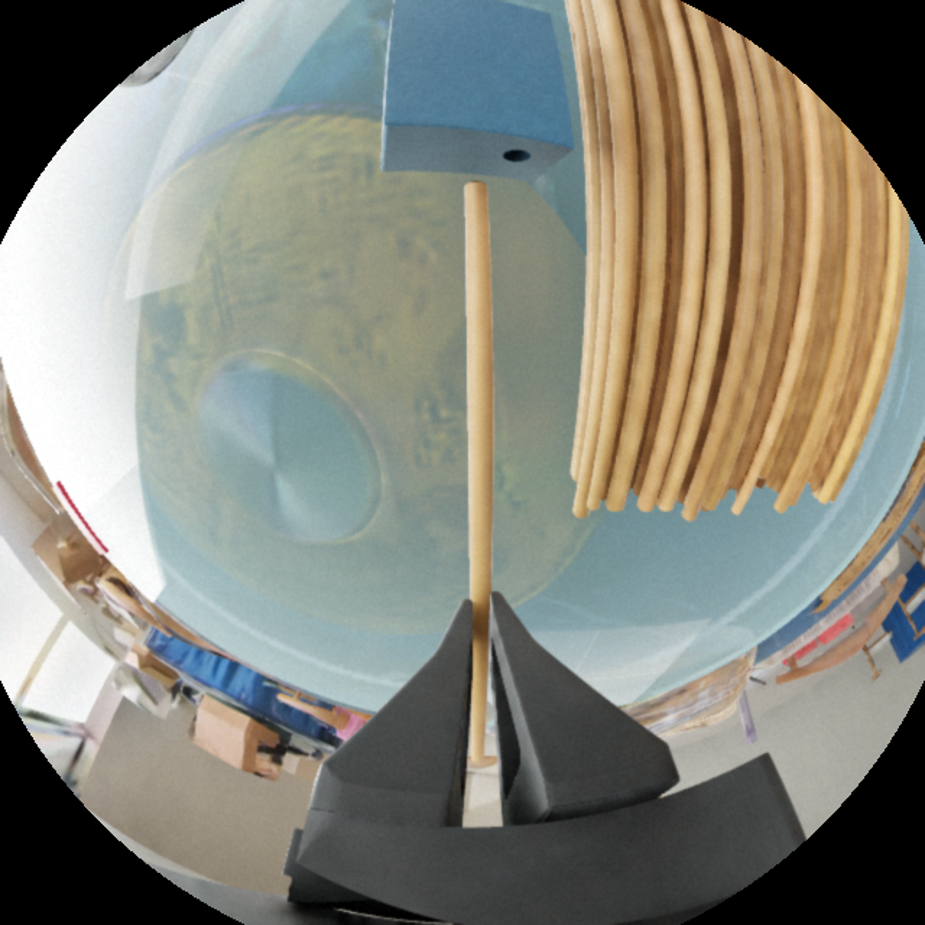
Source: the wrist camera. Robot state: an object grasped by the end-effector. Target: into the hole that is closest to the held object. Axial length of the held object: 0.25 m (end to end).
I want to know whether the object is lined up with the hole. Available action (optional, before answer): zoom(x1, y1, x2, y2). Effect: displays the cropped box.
zoom(380, 130, 540, 290)
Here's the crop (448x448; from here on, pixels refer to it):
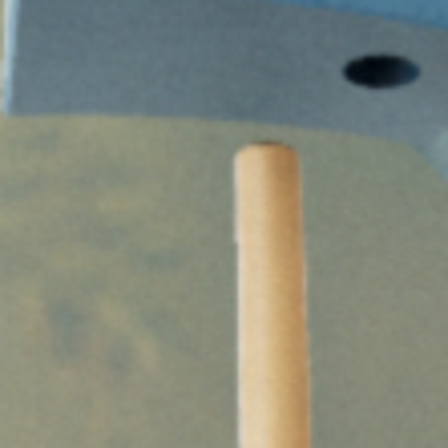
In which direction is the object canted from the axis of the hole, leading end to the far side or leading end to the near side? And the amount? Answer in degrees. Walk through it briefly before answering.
Leading end at x=267, y=149
20 mm back along its center line: x=273, y=364
If it were straight, that would be at x=274, y=364
The difference has a component of 0.2 px to the far side
At about 2.6 px/mm, that's 0.2 / 2.6 = 0.1 mm
Its back end leans asin(0.1 / 20) = 0° that way
=> 0°
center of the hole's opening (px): x=381, y=72
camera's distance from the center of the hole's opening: 9.4 cm
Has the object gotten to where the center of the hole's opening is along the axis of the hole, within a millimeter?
no
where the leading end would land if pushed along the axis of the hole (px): x=264, y=70
